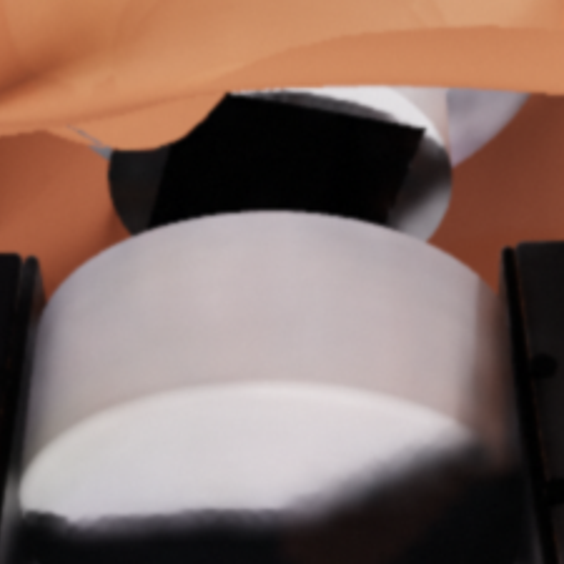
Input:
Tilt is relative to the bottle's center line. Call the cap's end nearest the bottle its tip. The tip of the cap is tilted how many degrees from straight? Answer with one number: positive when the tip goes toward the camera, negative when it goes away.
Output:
+3°

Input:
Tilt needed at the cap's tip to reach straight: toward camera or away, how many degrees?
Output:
Away, 3°

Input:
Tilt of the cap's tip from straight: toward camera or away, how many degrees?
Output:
Toward, 3°
